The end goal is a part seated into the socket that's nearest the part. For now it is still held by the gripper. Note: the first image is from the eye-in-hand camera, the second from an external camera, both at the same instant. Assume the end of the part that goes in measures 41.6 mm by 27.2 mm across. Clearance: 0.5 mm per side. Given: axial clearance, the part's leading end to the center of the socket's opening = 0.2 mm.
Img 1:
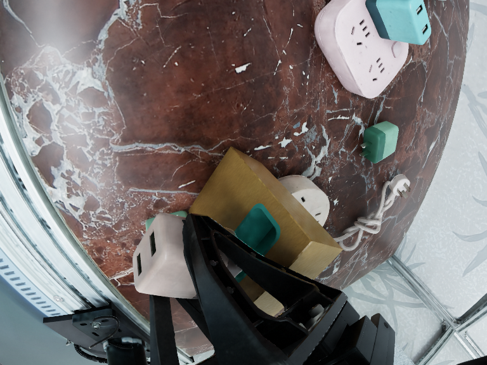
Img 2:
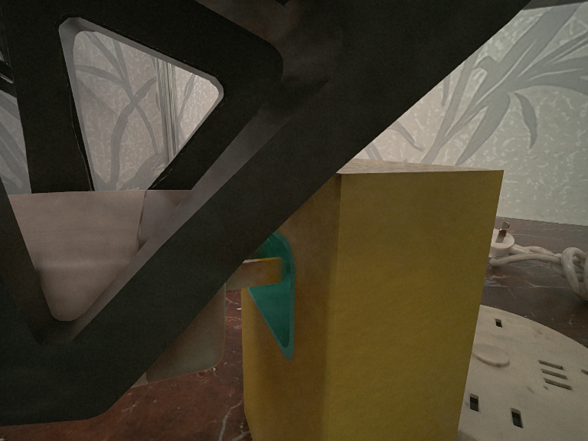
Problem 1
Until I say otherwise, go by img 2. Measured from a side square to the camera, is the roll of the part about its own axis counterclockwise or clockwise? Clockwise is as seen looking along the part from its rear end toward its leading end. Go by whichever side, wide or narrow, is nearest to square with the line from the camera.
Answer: Clockwise
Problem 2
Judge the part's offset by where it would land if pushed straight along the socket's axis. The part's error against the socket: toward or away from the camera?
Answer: Toward
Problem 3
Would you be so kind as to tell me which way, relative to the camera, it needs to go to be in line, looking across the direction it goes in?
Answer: Away from the camera
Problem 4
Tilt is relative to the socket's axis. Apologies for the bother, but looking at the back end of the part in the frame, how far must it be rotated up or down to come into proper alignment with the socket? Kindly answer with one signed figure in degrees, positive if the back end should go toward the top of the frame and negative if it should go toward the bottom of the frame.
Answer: -2°
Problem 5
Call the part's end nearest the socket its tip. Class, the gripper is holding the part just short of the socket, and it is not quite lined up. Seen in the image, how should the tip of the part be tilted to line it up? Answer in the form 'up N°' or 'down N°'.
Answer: up 2°
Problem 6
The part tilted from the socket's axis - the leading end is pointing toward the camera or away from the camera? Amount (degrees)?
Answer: Away, 1 degree
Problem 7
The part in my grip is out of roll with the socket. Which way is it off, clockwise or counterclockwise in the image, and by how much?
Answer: Clockwise, by 7°.
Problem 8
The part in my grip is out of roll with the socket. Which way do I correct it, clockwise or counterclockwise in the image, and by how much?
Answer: Counterclockwise, by 7°.
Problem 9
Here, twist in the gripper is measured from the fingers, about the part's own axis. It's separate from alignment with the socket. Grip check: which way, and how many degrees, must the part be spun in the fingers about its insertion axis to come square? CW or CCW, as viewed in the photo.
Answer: CCW 2°
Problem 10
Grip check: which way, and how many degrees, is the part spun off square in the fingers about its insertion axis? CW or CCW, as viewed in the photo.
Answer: CW 2°
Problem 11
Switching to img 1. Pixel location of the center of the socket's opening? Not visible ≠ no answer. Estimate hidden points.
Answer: (247, 243)
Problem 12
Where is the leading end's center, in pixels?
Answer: (240, 267)
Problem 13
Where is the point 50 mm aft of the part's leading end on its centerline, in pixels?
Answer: (166, 257)
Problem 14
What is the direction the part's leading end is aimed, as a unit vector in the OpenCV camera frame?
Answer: [0.72, 0.32, 0.62]
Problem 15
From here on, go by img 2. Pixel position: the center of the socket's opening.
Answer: (263, 271)
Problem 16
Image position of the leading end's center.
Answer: (277, 257)
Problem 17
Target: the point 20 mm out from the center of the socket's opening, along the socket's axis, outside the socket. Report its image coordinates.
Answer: (192, 282)
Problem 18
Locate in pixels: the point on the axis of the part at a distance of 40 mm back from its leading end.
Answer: (88, 276)
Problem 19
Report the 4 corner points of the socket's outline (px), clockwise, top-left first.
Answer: (245, 210), (290, 248), (289, 358), (246, 285)
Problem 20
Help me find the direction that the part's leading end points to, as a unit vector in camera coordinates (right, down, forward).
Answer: [0.92, -0.05, 0.38]
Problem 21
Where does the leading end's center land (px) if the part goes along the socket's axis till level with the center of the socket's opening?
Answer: (277, 257)
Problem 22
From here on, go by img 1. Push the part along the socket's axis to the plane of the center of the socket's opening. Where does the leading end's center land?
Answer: (241, 267)
